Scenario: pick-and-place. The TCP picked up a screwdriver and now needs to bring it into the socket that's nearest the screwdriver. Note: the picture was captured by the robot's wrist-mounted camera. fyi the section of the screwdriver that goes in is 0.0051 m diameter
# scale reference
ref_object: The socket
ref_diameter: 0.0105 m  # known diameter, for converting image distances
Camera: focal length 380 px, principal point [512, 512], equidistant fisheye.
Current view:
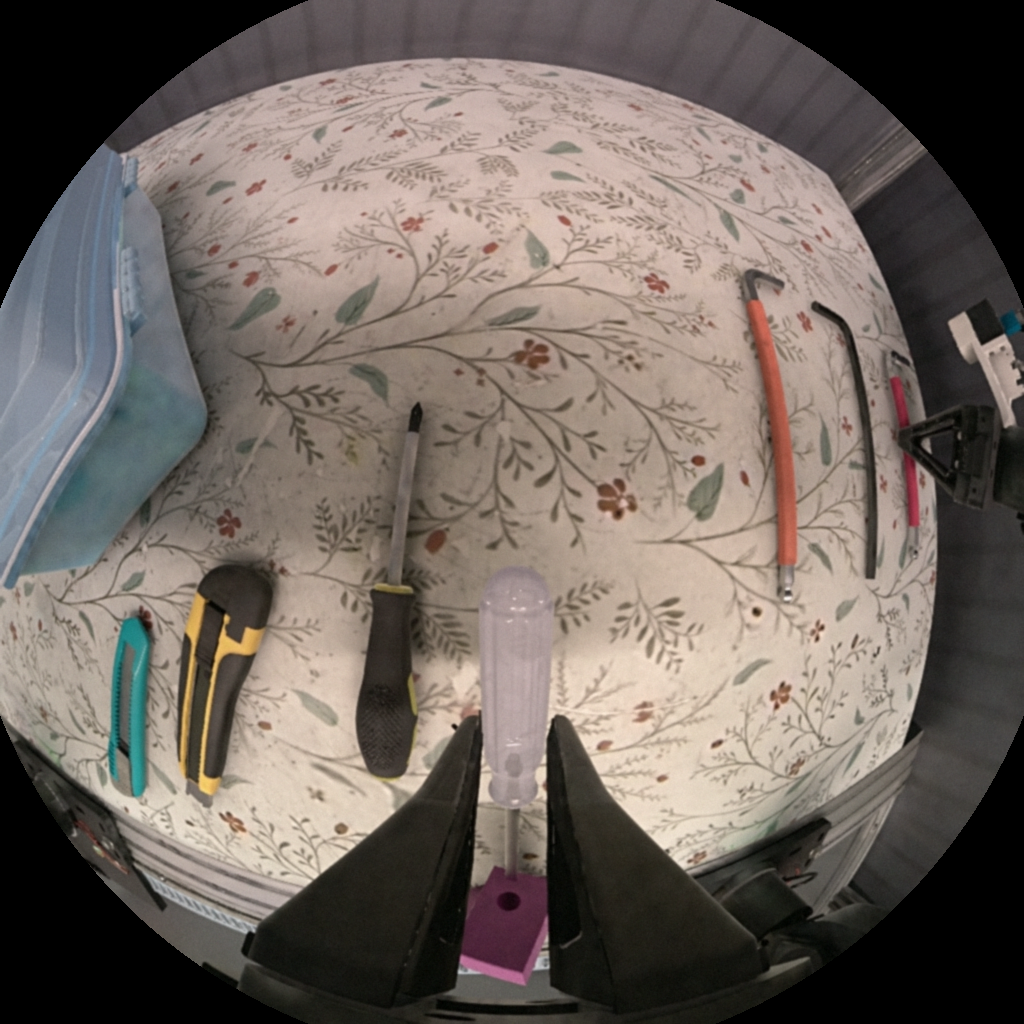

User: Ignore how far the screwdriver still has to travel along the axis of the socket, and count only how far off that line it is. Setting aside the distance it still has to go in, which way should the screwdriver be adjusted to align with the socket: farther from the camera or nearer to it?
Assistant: Nearer
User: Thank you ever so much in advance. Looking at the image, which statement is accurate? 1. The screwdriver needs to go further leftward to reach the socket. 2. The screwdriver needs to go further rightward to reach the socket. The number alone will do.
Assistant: 1
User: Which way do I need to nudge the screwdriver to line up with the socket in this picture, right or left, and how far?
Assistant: Left, 2.7 mm
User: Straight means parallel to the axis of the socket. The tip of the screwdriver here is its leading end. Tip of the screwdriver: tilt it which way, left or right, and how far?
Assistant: 3° to the right
